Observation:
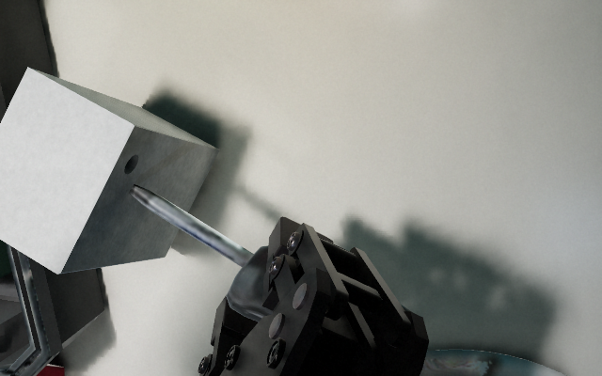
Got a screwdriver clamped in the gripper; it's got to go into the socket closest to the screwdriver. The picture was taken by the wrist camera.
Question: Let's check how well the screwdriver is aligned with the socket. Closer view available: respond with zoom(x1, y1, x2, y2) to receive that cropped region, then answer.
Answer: zoom(70, 110, 220, 260)
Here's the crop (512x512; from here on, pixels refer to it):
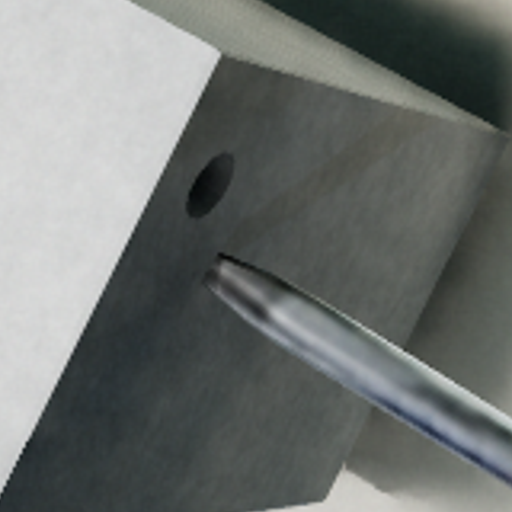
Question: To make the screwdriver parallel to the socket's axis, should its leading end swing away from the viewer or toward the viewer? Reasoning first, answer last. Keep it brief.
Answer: If it were straight, the screwdriver would be seen about 67° from end-on
It's seen about 81° from end-on
Its tail end leans 81 - 67 = 14° away from the viewer, so its leading end points toward the viewer
Final answer: Away
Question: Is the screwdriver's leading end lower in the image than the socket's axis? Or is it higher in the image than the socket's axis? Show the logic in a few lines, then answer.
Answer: Leading end at x=211, y=267, socket at x=210, y=185
Gap along the axis ≈ 1.1 mm
Pushed straight in, it lands at x=200, y=261
Its miss has a component of 70.8 px toward the bottom of the picture
Scale that way ≈ 11.88 px/mm
Offset = 70.8 / 11.88 = 6.0 mm
Final answer: Lower
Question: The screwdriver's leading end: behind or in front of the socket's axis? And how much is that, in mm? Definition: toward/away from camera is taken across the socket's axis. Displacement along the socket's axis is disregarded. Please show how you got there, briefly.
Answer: Leading end at x=211, y=267, socket at x=210, y=185
Gap along the axis ≈ 1.1 mm
Pushed straight in, it lands at x=200, y=261
Its miss has a component of 30.3 px away from the viewer
Scale that way ≈ 4.9 px/mm
Offset = 30.3 / 4.9 = 6.2 mm
Final answer: Behind, 6.2 mm
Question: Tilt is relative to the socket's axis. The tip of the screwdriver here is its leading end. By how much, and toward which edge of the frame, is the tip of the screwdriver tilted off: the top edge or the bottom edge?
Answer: 4° toward the top edge
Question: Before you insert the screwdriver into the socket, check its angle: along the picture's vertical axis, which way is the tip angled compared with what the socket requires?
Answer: Up
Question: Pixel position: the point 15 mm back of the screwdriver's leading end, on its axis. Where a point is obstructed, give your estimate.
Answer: x=357, y=363
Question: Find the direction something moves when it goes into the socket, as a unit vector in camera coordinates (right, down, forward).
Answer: [-0.86, -0.46, 0.19]
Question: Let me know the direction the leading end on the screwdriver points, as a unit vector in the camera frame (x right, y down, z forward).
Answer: [-0.83, -0.55, -0.04]
